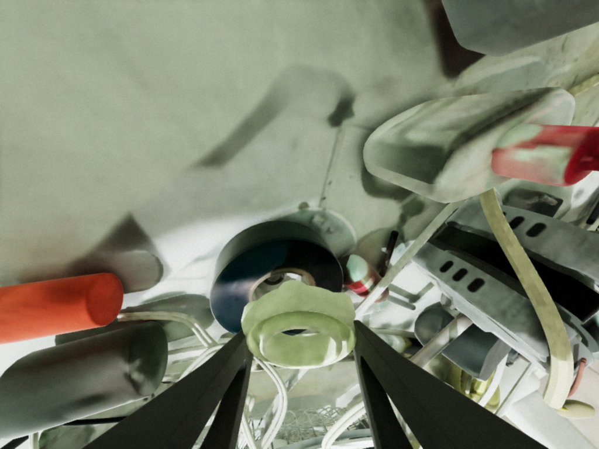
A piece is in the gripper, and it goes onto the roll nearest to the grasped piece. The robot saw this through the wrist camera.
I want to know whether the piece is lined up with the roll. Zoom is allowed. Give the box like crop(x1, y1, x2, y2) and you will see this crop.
crop(160, 170, 410, 420)
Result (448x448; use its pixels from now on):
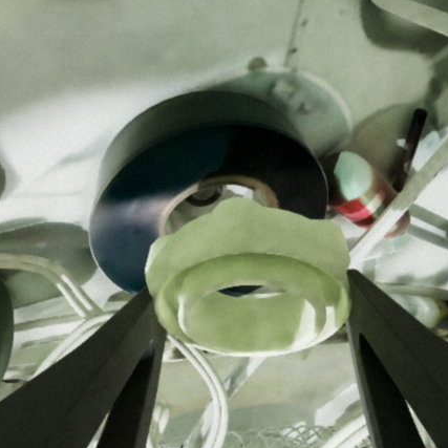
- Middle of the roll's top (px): [218, 227]
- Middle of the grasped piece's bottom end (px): [252, 266]
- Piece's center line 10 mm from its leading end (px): [252, 304]
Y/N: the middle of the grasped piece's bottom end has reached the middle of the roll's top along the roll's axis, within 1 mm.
No
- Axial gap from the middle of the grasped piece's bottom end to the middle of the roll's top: 20.3 mm
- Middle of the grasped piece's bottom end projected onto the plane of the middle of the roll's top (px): [236, 213]
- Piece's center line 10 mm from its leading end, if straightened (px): [262, 300]
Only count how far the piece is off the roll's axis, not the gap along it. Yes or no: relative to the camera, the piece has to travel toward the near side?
No
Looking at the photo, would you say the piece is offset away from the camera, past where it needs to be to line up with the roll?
No
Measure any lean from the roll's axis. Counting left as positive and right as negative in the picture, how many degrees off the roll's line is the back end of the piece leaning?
15°
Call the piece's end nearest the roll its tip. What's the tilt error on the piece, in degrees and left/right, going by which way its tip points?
15° right
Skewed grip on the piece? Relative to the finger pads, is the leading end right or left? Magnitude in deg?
0°
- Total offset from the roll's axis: 7.4 mm
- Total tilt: 15°
